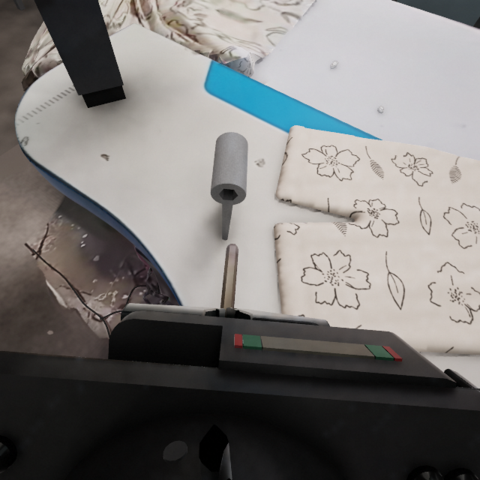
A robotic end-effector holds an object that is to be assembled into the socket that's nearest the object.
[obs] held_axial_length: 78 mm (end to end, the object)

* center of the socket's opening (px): (228, 194)
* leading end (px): (232, 245)
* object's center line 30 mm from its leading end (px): (228, 298)
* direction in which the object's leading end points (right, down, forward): [0.07, -0.87, 0.49]

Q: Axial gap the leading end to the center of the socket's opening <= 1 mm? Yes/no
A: no
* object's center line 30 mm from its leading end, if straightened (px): (229, 298)
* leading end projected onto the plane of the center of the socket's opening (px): (235, 197)
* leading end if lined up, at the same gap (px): (224, 243)

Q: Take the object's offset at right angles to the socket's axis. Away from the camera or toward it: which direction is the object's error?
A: Away from the camera.

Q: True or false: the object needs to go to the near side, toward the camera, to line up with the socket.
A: True
